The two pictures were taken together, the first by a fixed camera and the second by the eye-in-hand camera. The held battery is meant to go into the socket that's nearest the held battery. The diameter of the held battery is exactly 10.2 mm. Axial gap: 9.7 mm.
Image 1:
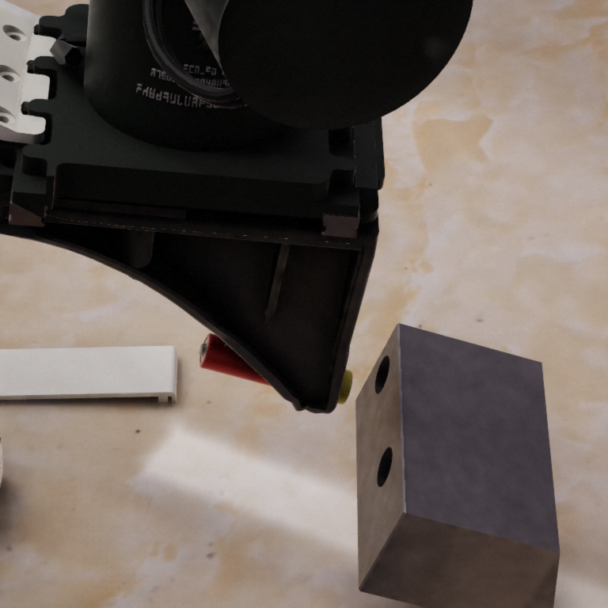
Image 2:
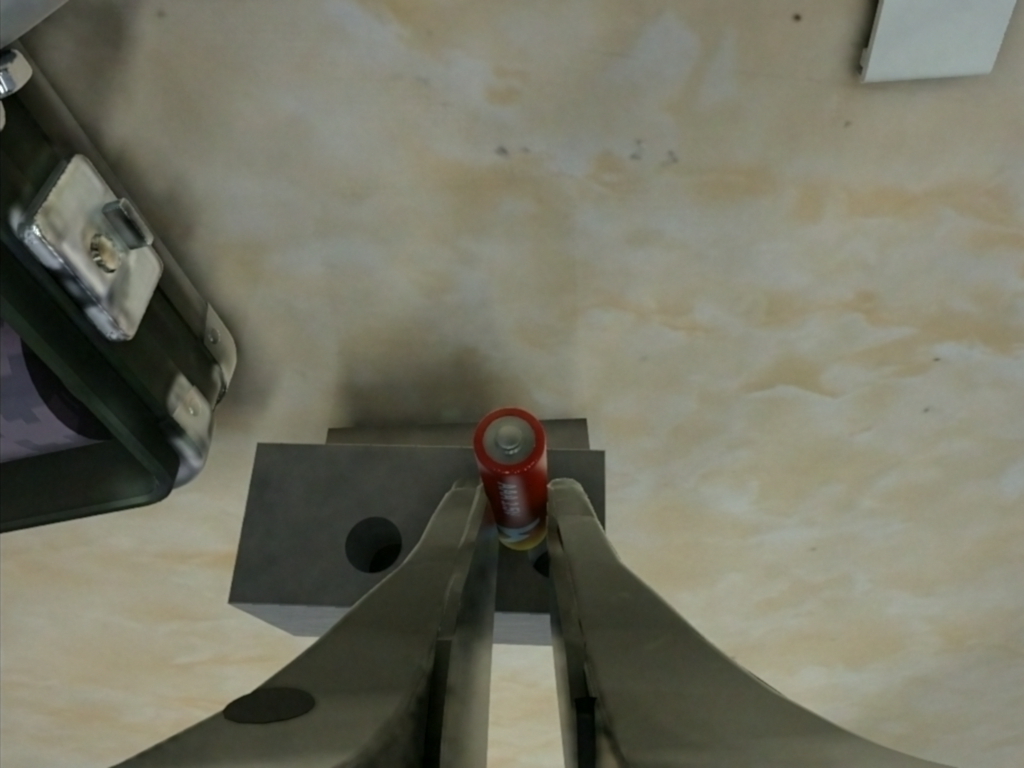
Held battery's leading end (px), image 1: (348, 388)
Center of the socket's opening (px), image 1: (382, 374)
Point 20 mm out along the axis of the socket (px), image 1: (317, 357)
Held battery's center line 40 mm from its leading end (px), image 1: (215, 353)
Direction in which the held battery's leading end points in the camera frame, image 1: [0.94, 0.26, 0.23]
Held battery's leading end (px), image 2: (521, 524)
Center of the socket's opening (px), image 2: (557, 550)
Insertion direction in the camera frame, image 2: [0.05, 0.42, 0.91]
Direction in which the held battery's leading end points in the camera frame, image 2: [0.05, 0.43, 0.90]
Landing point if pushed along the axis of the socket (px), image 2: (523, 537)
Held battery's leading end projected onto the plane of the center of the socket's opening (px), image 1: (379, 396)
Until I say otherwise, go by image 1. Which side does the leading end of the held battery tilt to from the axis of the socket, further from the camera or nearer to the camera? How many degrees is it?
0°
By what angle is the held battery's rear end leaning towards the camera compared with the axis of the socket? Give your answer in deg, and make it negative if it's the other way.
0
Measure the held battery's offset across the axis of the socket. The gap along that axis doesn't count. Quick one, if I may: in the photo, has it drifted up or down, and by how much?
Down, 6.3 mm
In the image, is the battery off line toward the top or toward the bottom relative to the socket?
Toward the bottom
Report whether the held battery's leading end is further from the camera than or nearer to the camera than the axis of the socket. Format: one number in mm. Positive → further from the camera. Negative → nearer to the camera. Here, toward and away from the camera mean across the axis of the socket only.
-3.3
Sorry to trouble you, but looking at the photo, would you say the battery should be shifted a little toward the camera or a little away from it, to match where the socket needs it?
away
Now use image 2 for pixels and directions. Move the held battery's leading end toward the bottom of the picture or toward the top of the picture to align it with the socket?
Down
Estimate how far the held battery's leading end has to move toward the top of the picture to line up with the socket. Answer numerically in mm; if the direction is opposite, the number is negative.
-2.7
